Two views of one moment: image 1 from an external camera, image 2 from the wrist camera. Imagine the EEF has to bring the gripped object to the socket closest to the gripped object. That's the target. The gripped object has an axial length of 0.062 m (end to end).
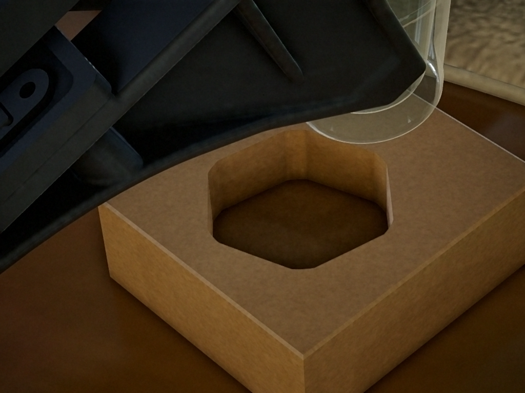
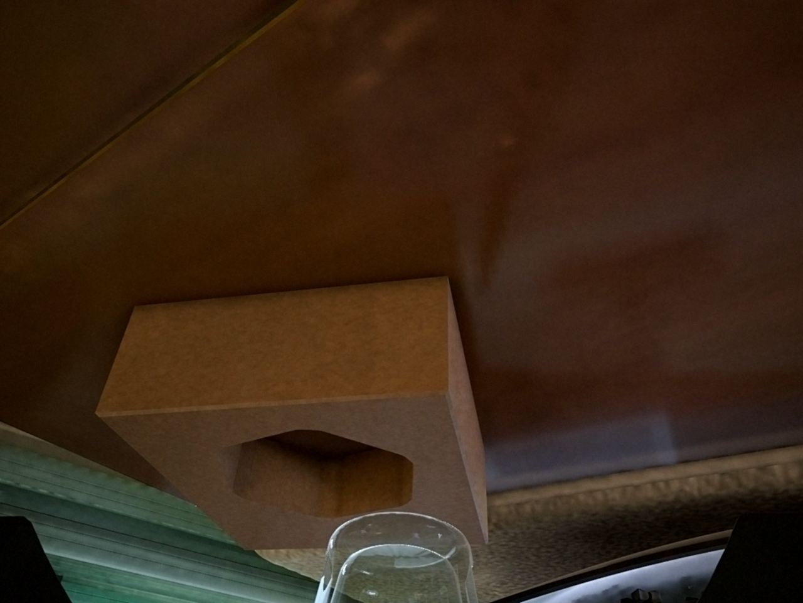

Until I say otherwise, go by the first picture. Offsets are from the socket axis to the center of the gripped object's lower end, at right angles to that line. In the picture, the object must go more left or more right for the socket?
More left
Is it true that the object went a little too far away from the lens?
Yes
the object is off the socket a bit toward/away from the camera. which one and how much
away, 33 mm
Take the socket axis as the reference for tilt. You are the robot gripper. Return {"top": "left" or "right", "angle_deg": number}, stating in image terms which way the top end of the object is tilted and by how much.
{"top": "left", "angle_deg": 5.3}
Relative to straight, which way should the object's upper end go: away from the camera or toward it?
Its upper end should go away from the camera.
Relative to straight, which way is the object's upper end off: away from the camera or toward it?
Its upper end is off toward the camera.
